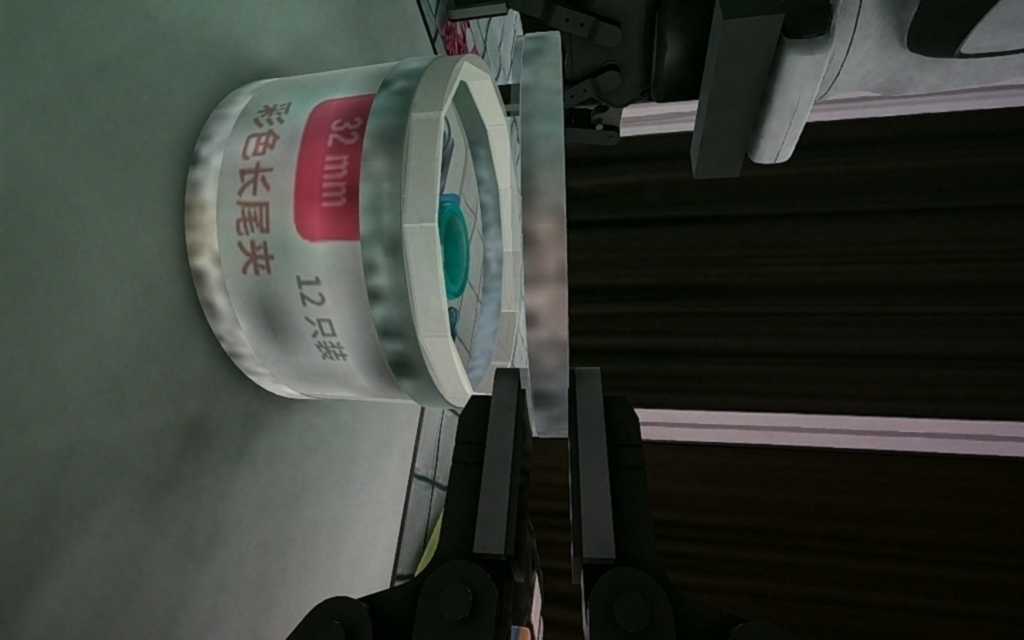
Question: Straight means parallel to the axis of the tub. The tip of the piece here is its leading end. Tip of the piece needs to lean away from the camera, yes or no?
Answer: Yes
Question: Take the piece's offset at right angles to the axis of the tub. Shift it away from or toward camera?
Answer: Away
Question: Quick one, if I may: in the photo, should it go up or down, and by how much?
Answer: Up, 2 mm
